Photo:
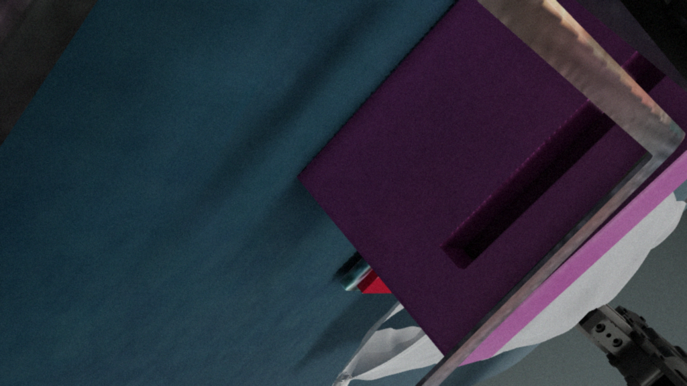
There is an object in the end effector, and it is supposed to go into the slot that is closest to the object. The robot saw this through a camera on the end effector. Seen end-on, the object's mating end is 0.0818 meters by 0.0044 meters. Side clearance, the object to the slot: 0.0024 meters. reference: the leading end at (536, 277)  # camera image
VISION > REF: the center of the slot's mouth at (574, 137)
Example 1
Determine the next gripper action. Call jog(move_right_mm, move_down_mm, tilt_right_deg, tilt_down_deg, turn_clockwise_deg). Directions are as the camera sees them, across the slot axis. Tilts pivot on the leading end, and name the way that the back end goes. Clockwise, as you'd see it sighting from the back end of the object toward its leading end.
jog(3.9, -34.2, 9, 3, 1)

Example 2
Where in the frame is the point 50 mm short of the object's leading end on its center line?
(414, 254)

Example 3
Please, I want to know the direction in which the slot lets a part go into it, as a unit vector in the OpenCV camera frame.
[0.45, 0.11, 0.89]

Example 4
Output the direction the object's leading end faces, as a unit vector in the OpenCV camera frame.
[0.58, 0.16, 0.80]

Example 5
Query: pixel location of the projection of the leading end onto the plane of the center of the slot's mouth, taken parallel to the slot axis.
(562, 278)
